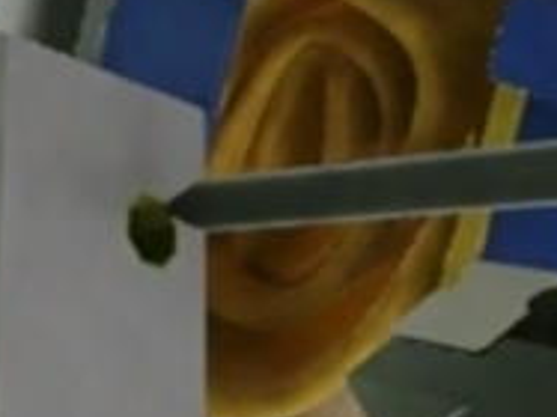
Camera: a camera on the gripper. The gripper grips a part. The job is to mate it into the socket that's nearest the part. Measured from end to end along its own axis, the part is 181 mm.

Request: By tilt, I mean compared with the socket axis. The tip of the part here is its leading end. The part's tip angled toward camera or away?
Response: away

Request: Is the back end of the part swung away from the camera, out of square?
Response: No

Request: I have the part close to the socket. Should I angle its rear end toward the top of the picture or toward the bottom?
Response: Top

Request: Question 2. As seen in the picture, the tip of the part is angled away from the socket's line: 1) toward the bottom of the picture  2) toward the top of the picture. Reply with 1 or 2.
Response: 2

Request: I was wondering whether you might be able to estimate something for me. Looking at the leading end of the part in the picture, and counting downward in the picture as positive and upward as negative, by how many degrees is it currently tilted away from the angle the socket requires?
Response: -5.9°

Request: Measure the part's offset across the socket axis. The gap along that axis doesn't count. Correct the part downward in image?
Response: Yes
